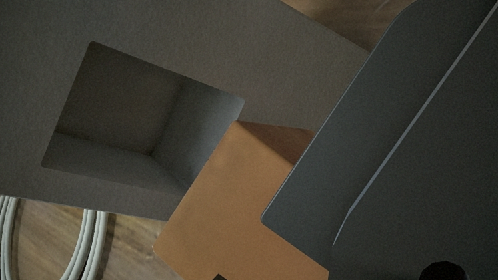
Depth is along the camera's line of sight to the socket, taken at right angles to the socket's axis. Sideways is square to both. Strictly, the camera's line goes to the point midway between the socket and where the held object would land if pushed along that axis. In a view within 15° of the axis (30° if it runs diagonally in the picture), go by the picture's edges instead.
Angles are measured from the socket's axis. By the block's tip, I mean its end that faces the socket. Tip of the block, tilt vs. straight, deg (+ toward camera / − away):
29°
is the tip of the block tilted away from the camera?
no
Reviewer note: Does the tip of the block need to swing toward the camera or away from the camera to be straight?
The tip needs to swing 29° away from the camera.
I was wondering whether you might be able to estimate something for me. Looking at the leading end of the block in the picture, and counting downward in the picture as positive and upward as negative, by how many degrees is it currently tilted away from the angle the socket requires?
-2°
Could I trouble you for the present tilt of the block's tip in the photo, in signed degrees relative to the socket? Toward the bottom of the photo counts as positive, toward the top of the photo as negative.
-2°
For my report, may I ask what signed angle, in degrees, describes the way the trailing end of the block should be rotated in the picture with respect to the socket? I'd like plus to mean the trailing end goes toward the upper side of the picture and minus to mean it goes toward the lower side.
+2°
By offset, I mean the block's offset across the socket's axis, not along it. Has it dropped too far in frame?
No
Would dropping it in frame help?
Yes
